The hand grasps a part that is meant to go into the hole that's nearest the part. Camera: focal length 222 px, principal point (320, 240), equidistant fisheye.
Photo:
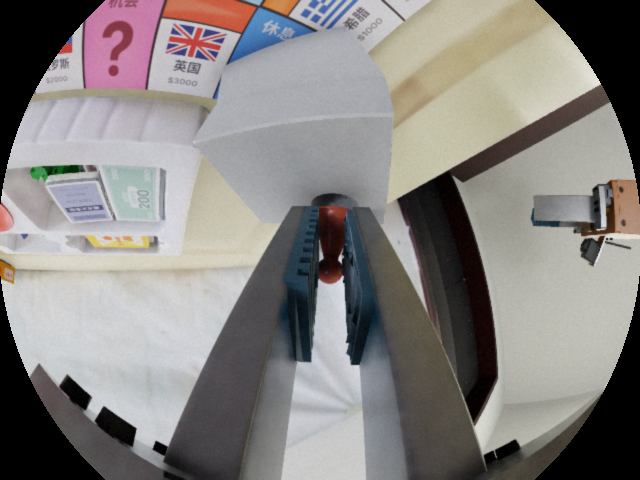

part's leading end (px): (334, 212)
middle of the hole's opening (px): (334, 206)
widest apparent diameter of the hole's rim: 48 px
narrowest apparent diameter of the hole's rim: 25 px
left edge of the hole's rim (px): (310, 204)
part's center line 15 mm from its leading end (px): (331, 252)
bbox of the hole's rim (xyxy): [310, 193, 358, 218]
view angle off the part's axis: 74 degrees
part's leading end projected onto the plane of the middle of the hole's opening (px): (335, 204)
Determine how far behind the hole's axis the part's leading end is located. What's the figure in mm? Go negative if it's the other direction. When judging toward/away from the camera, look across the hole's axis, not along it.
-2.0
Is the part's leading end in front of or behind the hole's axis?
in front
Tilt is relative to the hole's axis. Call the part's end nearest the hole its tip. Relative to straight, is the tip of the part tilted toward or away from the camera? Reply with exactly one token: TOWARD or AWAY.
TOWARD
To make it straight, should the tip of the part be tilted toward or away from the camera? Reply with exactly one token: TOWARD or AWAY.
AWAY
